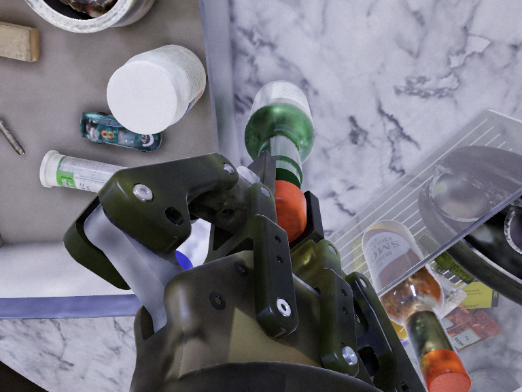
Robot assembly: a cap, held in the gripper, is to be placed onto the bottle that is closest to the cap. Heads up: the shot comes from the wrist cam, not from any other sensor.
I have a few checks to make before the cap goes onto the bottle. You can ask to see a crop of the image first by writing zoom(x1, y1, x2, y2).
zoom(230, 150, 330, 250)
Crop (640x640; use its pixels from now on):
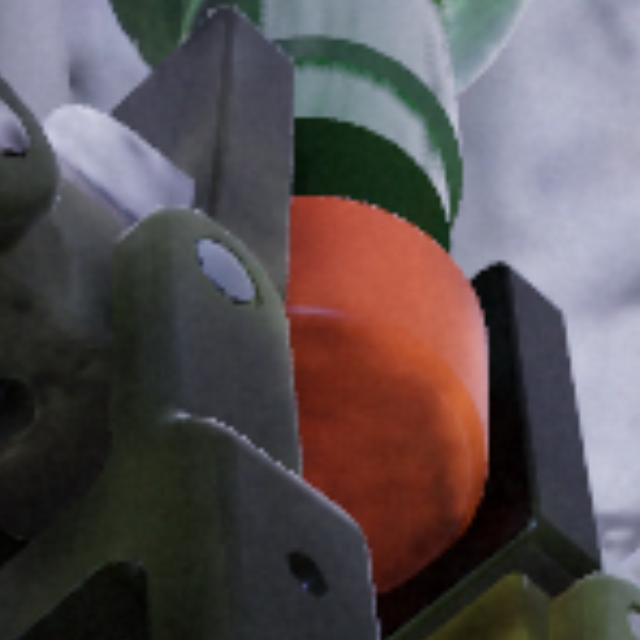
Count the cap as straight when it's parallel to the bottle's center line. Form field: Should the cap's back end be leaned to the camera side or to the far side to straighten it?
The back end should be leaned 7.3° to the camera side.
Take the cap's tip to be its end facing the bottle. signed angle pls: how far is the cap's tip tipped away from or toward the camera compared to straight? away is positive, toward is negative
-7.3°
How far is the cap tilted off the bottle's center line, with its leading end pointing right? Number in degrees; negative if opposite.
2.4
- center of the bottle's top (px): [308, 250]
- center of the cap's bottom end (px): [311, 344]
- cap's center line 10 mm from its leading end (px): [303, 424]
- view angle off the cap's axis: 34.1°
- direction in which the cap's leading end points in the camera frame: [0.09, -0.54, 0.84]
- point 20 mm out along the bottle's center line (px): [305, 366]
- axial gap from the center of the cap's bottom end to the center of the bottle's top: 16.3 mm
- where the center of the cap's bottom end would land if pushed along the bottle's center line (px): [312, 251]
